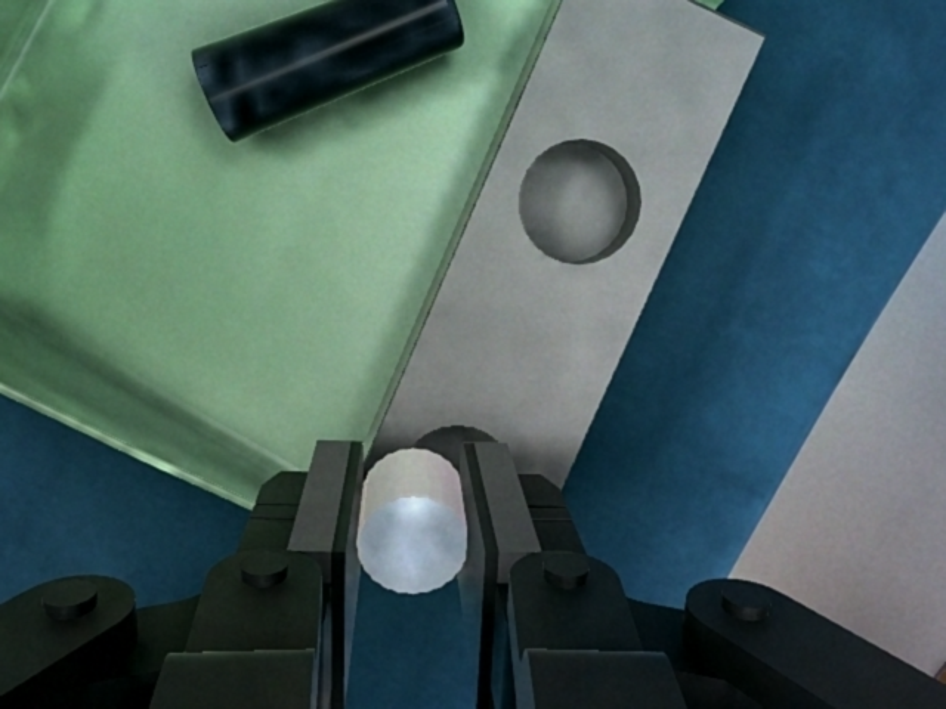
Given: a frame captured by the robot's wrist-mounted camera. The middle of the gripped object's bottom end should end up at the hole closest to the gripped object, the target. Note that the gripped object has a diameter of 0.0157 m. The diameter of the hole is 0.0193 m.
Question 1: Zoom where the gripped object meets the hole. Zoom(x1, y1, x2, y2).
zoom(220, 290, 590, 660)
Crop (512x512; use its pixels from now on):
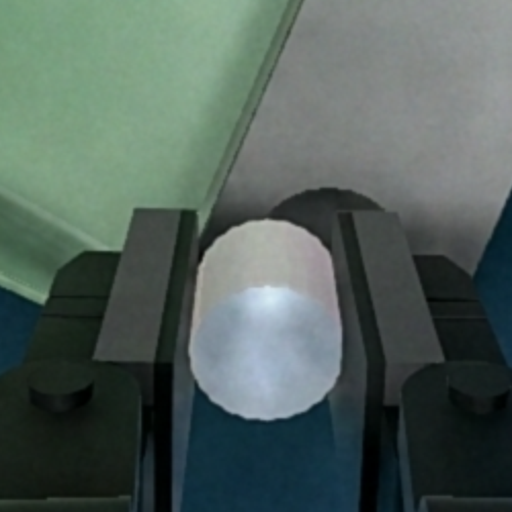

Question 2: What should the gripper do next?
Swing the gripped object's rear end 10 deg to the near side, pivoting on its leading end. Move the gripped object 7.0 mm right. Then push it straight in.

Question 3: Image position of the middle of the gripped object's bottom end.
(267, 282)

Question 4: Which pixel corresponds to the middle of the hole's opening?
(327, 268)

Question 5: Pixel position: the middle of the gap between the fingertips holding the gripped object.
(263, 318)

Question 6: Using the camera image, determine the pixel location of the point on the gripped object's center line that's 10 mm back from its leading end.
(267, 325)

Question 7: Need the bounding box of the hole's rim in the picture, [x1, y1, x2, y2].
[243, 187, 410, 348]

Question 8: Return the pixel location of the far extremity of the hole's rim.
(335, 348)

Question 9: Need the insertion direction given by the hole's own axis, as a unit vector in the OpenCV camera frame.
[-0.07, -0.14, 0.99]

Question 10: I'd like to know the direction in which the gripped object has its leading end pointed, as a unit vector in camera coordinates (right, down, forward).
[-0.06, -0.31, 0.95]

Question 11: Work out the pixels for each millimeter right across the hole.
8.6

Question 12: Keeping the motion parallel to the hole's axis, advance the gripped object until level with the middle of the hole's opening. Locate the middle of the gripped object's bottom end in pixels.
(267, 269)
